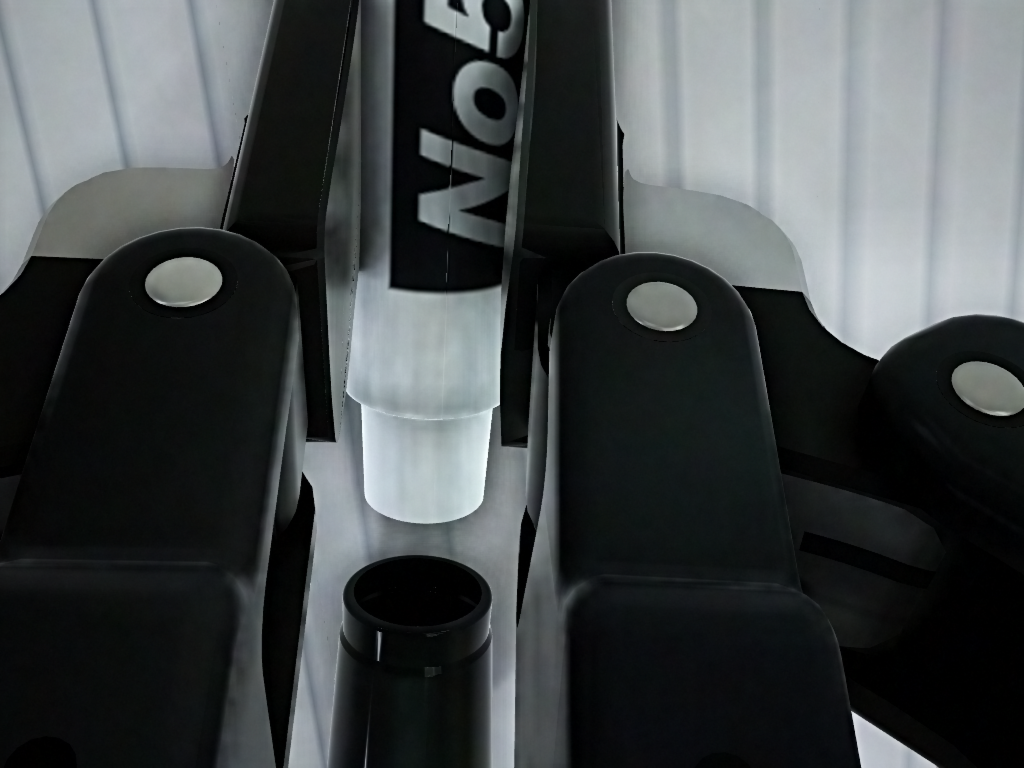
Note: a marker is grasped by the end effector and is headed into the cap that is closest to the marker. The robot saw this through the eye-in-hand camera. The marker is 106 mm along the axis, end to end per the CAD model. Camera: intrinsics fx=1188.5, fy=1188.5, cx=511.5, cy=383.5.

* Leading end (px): (424, 493)
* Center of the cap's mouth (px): (417, 591)
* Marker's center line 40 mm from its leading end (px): (437, 93)
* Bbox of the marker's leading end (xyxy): [364, 465, 484, 523]
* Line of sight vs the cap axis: 58 deg
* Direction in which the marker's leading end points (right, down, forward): [-0.06, 0.91, 0.40]
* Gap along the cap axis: 10.5 mm
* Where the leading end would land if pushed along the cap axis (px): (420, 582)
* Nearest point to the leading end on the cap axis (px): (421, 500)
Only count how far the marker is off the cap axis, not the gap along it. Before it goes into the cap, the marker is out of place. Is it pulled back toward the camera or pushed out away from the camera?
Pushed out
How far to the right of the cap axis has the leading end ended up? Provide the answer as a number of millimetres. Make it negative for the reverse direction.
0.2
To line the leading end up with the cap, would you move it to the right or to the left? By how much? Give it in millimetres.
Left, 0.2 mm
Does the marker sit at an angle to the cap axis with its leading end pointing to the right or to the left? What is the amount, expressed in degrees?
0 deg
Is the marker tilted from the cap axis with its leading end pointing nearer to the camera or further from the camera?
Further
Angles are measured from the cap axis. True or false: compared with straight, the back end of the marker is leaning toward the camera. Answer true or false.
true
